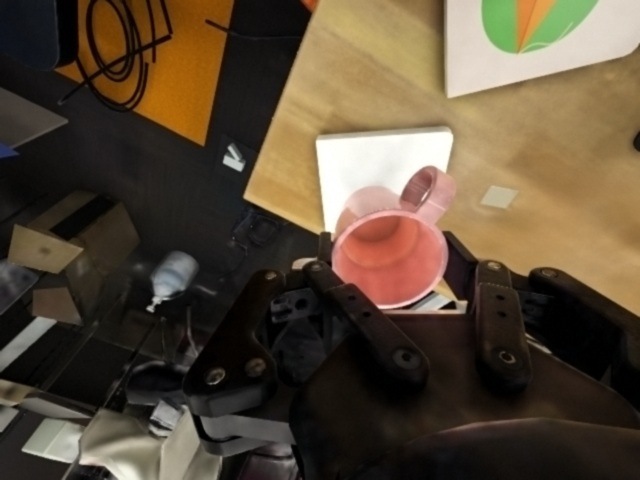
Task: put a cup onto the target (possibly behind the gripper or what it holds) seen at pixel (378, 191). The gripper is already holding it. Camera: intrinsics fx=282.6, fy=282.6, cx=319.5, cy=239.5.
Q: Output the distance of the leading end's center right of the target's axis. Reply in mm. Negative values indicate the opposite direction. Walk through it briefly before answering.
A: Leading end at (372, 216), target at (378, 191)
Gap along the axis ≈ 31.6 mm
Pushed straight on, it lands at (373, 192)
Its miss has a component of 5.4 px left
Scale that way ≈ 1.25 px/mm
Offset = 5.4 / 1.25 = 4.3 mm
So: -4.3

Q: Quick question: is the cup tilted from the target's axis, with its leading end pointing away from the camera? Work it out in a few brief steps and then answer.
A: If it were straight, the cup would be seen about 38° from end-on
It's seen about 24° from end-on
Its tail end leans 38 - 24 = 14° towards the camera, so its leading end points away from the camera
So: yes

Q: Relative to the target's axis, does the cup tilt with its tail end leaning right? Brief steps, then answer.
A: Leading end at (372, 216)
50 mm back along its center line: (383, 249)
If it were straight, that would be at (369, 266)
The difference has a component of 13.2 px right
At about 1.71 px/mm, that's 13.2 / 1.71 = 7.7 mm
Its tail end leans asin(7.7 / 50) = 9° that way, so its leading end points left
So: yes
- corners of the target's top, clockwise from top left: (312, 138), (455, 131), (434, 234), (325, 232)
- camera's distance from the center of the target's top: 23.8 cm
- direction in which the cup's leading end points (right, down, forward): [0.03, -0.47, 0.88]
